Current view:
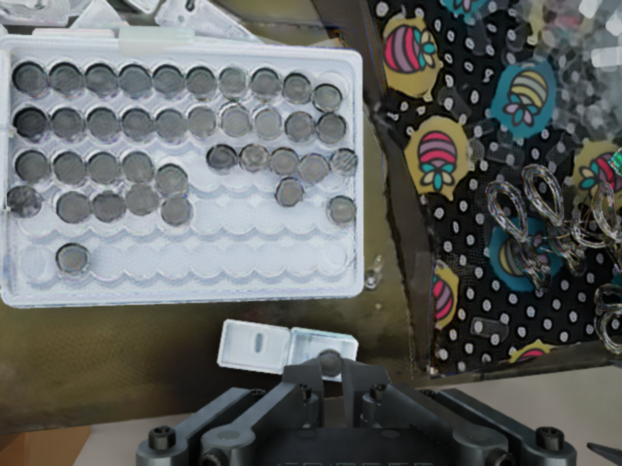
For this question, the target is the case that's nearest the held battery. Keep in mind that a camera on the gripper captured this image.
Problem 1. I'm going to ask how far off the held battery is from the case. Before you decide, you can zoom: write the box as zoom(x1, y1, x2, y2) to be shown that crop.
zoom(260, 300, 410, 450)
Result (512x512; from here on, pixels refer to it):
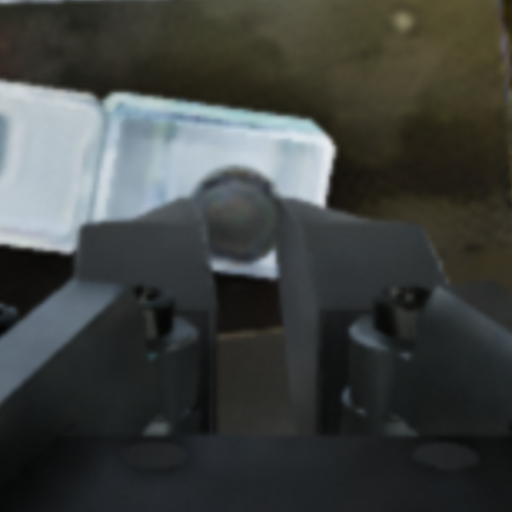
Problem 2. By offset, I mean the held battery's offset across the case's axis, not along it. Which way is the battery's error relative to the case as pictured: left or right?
Right
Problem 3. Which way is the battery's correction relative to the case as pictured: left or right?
Left
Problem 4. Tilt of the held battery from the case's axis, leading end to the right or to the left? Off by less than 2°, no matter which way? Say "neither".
right
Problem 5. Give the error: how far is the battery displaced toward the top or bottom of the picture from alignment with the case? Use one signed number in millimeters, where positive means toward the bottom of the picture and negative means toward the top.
+1 mm
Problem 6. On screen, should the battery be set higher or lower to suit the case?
higher
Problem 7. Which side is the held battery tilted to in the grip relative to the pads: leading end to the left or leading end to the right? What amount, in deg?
Hard to tell from this view: somewhere between 5° left and 25° right. A closer look or another angle would help.
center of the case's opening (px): [212, 194]
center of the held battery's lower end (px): [234, 211]
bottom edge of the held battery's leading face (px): [234, 258]
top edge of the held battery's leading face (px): [235, 163]
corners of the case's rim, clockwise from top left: [121, 115], [324, 144], [302, 271], [99, 244]
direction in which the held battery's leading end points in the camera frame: [-0.02, -0.09, 1.00]
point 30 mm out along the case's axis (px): [265, 262]
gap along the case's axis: 3 mm
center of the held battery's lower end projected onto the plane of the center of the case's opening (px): [230, 205]
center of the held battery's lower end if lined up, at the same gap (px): [217, 200]
